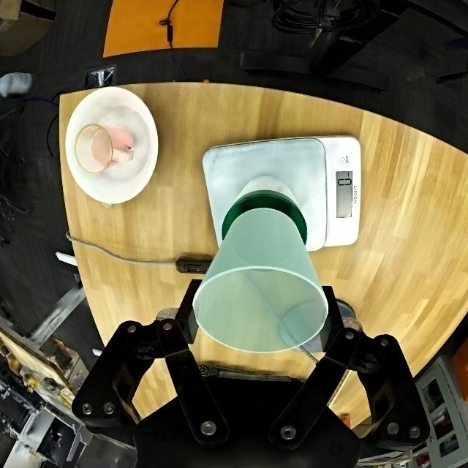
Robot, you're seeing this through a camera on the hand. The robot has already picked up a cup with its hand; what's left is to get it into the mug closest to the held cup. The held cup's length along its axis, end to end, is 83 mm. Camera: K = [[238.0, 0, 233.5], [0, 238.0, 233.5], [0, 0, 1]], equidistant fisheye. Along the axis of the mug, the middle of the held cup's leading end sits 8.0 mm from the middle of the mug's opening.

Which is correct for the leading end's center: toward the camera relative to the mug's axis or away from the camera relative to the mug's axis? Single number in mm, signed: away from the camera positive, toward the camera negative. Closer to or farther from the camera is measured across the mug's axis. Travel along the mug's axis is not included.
-1
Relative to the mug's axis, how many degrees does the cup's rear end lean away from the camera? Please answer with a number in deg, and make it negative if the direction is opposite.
6.0
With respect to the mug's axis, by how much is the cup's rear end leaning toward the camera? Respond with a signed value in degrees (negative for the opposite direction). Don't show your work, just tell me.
-6.0
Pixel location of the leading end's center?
[263, 239]
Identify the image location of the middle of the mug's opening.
[264, 236]
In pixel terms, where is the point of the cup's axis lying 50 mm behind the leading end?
[261, 280]
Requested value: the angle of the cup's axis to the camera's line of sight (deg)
32.6°
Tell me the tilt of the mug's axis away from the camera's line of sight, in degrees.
25.9°
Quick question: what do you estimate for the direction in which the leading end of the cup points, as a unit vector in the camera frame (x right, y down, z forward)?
[0.13, -0.52, 0.85]
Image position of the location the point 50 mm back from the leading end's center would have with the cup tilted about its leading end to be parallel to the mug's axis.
[260, 274]
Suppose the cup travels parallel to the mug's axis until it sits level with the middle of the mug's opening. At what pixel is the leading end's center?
[263, 235]
